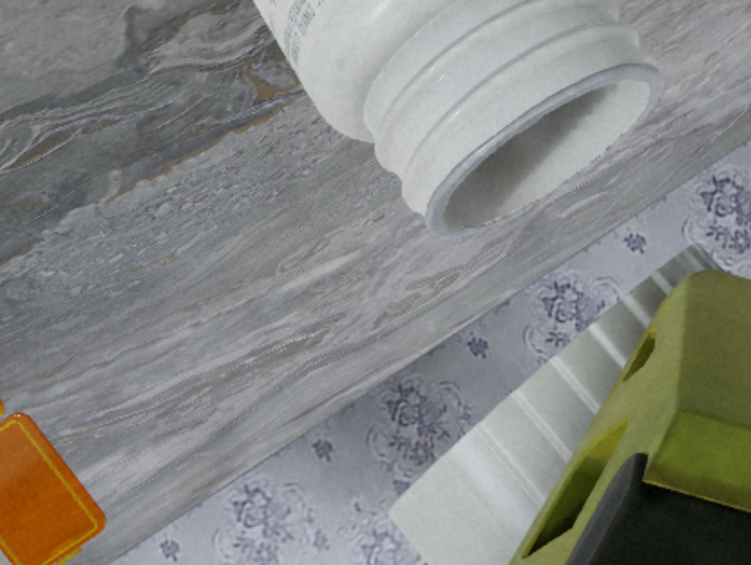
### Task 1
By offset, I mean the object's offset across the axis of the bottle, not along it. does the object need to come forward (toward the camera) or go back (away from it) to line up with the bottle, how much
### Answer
back, 18.4 mm

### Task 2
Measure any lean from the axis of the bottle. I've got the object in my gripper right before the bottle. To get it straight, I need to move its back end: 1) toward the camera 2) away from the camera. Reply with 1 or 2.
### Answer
1

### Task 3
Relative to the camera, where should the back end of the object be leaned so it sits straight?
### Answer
Toward the camera

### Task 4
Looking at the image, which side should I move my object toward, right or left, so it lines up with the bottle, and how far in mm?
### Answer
Right, 13.8 mm

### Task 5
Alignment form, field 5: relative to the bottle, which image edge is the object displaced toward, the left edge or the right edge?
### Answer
Left edge

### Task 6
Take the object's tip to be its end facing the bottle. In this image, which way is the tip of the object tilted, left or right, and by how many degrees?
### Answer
Left, 8 degrees

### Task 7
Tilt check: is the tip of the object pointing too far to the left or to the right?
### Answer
left

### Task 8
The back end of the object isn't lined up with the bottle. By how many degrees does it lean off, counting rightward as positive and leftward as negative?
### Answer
+8°
